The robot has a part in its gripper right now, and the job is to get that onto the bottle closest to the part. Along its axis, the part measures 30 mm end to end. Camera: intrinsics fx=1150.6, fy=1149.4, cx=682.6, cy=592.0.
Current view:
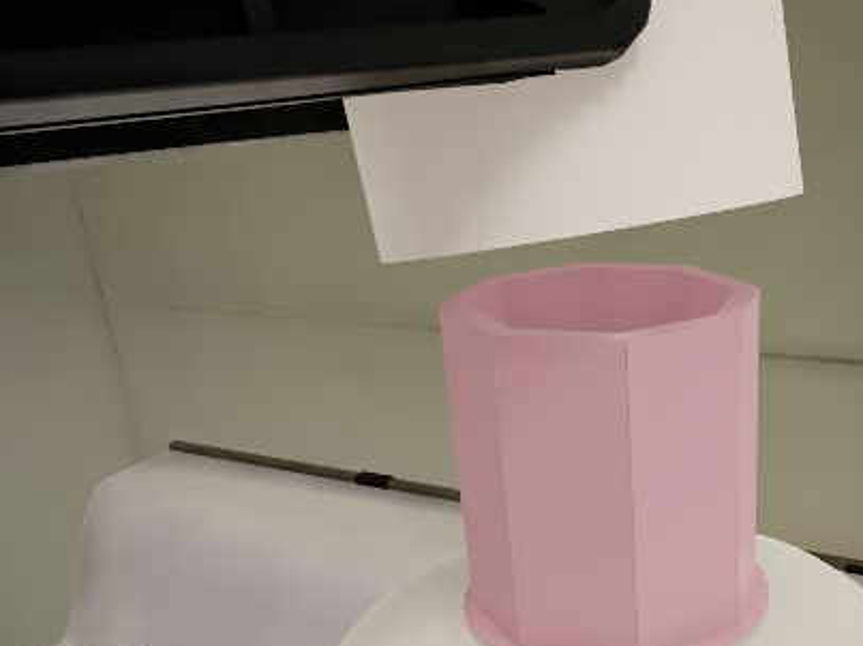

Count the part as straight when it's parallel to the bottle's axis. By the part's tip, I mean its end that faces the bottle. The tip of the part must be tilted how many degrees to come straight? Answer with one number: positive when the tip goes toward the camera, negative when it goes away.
-9°
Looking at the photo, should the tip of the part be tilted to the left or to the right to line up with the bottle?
To the left.
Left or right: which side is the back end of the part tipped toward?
Left
